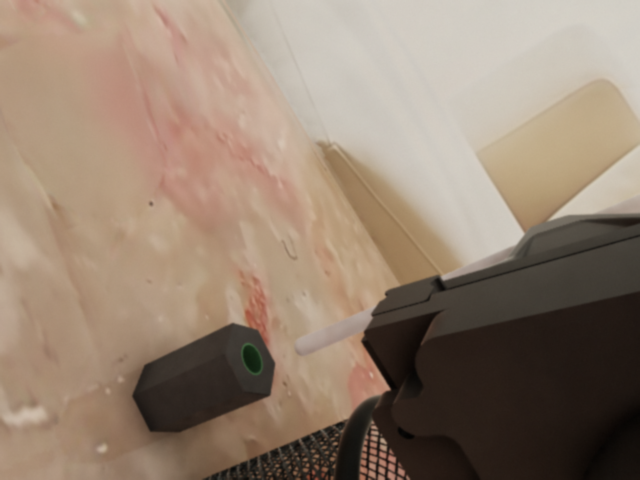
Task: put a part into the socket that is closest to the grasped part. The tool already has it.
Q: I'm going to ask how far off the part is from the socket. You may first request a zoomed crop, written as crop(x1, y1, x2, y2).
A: crop(170, 240, 360, 430)
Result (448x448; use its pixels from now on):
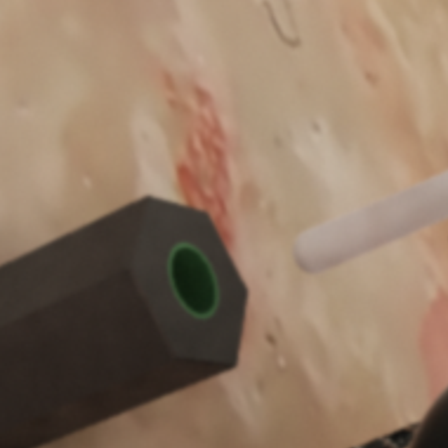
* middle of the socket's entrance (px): [193, 280]
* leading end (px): [296, 258]
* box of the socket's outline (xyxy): [171, 247, 215, 314]
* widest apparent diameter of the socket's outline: 70 px
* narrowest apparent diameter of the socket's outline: 38 px
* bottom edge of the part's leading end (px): [303, 276]
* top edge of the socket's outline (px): [180, 247]
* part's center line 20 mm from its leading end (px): [414, 208]
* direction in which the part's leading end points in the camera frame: [-0.83, 0.42, 0.38]
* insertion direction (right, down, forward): [-0.83, 0.42, 0.37]

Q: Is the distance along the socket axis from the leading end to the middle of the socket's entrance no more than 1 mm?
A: no
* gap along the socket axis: 19.1 mm
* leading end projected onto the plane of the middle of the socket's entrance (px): [192, 303]

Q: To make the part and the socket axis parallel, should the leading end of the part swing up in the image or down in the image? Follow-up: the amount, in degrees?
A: 0 degrees

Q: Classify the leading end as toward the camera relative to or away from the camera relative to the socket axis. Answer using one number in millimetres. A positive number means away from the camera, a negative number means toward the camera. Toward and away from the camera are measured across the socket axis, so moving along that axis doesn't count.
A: -2.7

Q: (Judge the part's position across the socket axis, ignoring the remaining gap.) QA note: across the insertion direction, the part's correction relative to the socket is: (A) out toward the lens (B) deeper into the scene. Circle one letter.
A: B

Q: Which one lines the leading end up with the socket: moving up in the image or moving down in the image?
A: up

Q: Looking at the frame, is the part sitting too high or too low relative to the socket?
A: Too low

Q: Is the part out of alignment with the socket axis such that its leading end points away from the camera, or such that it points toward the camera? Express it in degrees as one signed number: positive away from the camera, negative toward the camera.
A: 0

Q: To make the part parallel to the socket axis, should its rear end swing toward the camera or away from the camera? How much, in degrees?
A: 0 degrees
